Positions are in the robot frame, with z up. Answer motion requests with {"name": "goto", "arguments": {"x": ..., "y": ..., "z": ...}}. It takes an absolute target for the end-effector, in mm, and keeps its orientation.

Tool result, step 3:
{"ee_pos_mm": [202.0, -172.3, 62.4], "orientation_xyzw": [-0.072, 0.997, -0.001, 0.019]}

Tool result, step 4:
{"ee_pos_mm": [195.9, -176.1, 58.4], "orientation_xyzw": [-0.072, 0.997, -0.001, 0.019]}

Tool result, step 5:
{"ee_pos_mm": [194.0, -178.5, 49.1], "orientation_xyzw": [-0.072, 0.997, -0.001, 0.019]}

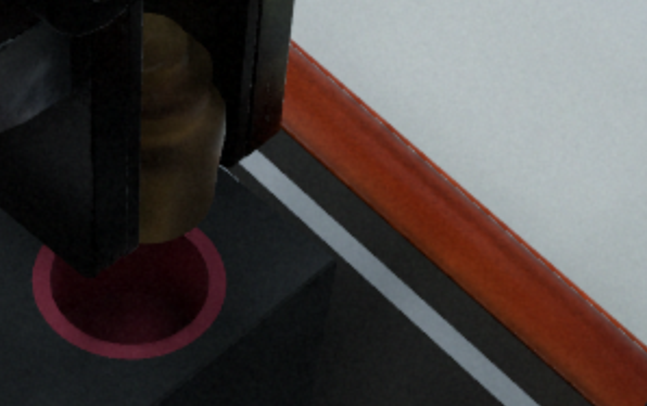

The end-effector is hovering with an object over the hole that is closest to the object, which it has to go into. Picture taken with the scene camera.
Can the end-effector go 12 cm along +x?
{"name": "goto", "arguments": {"x": 314.0, "y": -178.5, "z": 49.1}}

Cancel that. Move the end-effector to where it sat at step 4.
{"name": "goto", "arguments": {"x": 195.9, "y": -176.1, "z": 58.4}}
